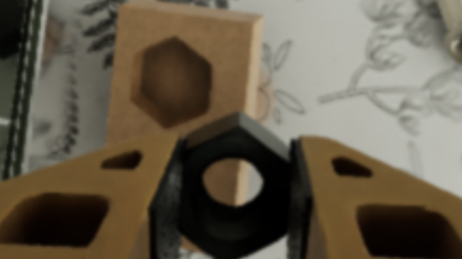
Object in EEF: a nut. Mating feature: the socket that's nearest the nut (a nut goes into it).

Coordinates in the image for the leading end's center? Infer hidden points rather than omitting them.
(233, 171)
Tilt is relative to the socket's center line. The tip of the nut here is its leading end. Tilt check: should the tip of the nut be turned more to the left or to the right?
right
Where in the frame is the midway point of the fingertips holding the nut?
(234, 157)
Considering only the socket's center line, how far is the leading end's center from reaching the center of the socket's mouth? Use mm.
35.7 mm
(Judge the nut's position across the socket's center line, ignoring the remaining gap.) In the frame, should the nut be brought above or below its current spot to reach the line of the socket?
Above
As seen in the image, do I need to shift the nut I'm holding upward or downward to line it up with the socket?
upward
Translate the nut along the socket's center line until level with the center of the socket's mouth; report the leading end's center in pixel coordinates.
(270, 103)
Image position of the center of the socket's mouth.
(170, 82)
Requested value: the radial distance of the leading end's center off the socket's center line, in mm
23.8 mm
